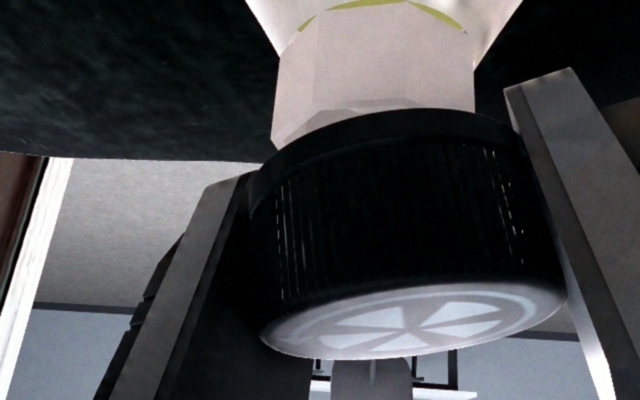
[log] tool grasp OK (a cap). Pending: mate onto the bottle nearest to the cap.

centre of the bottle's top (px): (374, 153)
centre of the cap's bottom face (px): (387, 190)
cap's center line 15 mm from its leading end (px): (407, 318)
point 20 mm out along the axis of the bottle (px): (367, 313)
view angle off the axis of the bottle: 63°
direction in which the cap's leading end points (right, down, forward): [-0.09, -0.89, 0.46]
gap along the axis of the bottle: 0.6 cm
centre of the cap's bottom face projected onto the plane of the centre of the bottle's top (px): (388, 142)
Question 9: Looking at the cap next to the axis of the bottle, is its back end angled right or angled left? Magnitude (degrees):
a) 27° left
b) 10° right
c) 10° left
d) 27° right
b
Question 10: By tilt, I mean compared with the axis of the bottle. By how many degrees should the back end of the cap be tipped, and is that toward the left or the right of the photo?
10°, toward the left.
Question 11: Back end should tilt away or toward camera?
away
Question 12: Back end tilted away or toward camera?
toward
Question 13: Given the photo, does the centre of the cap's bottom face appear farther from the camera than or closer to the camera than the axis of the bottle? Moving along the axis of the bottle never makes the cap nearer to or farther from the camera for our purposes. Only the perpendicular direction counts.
closer
